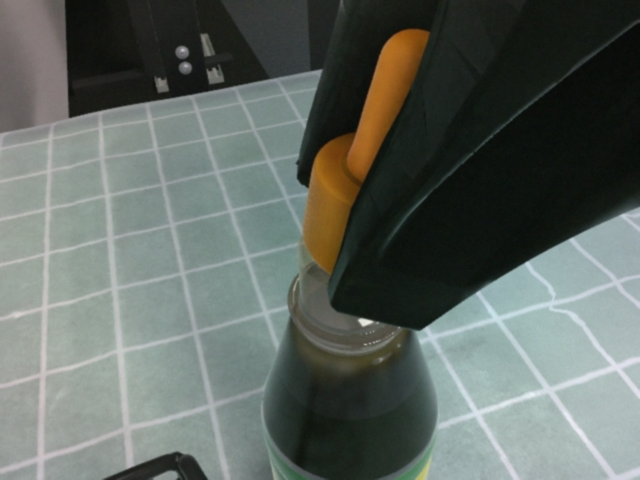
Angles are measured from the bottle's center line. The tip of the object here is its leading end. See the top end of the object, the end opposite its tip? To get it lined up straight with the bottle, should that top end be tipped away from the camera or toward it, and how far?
Toward the camera, 1.7 degrees.
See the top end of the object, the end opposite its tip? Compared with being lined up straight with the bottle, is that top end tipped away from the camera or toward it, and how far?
Away from the camera, 1.7 degrees.
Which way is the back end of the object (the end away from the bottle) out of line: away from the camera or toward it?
Away from the camera
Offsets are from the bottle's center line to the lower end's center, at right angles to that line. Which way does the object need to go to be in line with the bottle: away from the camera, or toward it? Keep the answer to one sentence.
It needs to go away from the camera.
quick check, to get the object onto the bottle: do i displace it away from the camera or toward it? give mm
away from the camera, 7.1 mm
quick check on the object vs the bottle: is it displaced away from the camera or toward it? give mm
toward the camera, 7.1 mm
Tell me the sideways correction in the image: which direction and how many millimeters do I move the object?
Left, 5.6 mm
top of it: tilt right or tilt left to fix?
left
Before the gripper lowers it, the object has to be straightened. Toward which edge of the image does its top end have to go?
Left
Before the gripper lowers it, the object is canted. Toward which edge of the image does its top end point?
Right
